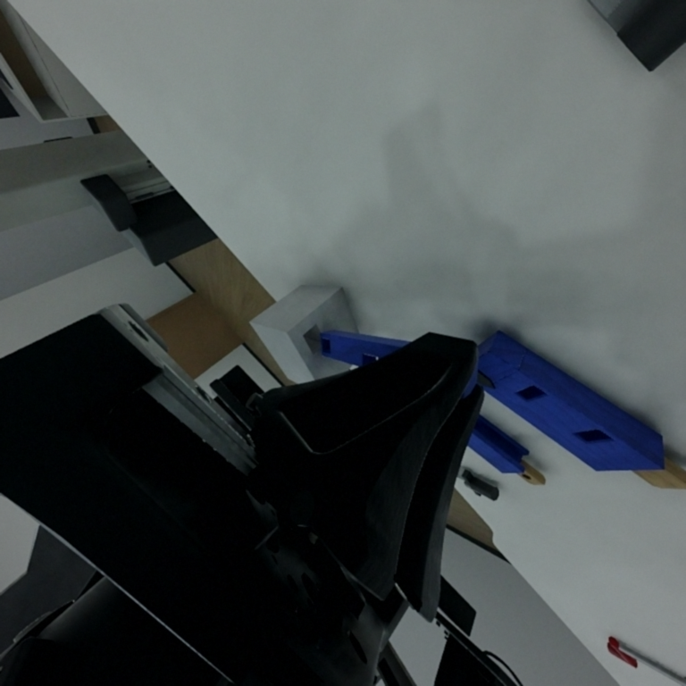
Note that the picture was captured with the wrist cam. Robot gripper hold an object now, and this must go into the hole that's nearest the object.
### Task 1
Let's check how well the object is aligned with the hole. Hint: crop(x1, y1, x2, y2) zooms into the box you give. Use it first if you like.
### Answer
crop(280, 240, 440, 400)
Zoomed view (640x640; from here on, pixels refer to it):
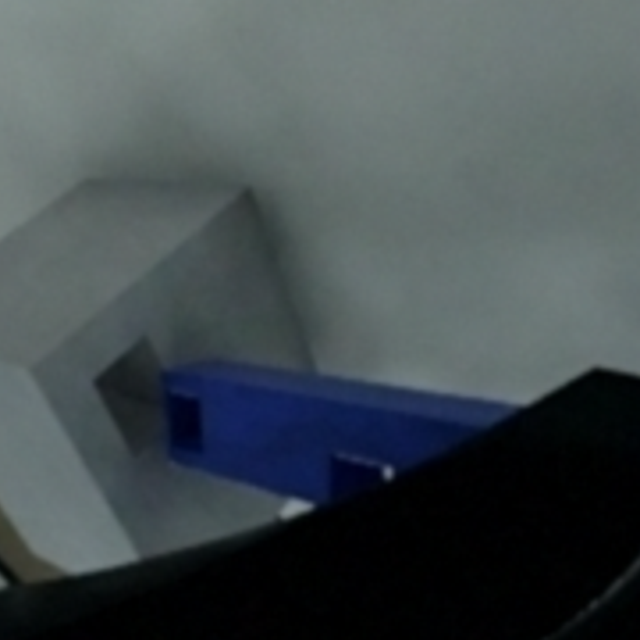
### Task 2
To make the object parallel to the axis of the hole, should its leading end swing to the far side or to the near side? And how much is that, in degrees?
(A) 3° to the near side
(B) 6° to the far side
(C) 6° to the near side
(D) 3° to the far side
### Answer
C
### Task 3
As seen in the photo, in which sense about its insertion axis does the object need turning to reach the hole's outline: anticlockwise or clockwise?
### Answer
anticlockwise
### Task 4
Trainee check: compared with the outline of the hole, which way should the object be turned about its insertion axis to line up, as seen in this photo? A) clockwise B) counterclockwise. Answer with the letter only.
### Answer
B
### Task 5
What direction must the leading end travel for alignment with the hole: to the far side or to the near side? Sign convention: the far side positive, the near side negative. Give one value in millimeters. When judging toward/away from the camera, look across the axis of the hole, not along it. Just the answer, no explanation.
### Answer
-8.7
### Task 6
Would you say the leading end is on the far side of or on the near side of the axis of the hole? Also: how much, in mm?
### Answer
far side, 8.7 mm
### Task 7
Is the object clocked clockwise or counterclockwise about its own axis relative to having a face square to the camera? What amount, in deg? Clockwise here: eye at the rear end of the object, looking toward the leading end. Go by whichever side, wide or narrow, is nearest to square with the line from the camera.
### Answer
counterclockwise, 21°
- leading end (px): (192, 409)
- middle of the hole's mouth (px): (140, 397)
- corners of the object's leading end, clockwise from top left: (159, 369), (216, 357), (222, 446), (167, 462)
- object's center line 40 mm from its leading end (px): (365, 448)
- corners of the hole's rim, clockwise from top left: (91, 381), (146, 333), (184, 411), (134, 459)
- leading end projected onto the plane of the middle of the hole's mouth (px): (177, 405)
